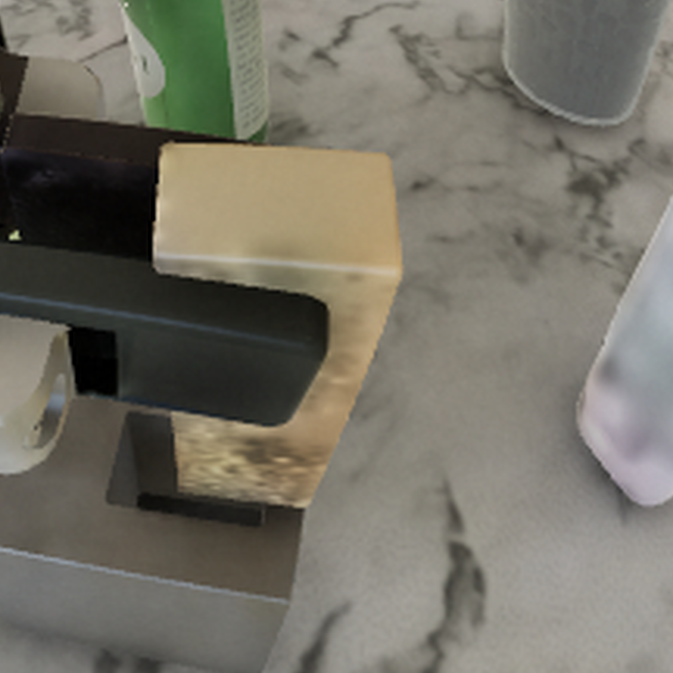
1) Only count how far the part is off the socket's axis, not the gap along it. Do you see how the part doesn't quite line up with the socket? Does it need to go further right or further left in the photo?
It needs to go further left.
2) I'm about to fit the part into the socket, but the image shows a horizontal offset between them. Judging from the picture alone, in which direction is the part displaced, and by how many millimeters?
Right, 11 mm.
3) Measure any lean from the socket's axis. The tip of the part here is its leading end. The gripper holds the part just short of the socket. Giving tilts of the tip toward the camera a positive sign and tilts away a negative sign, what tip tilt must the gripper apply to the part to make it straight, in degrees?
+9°
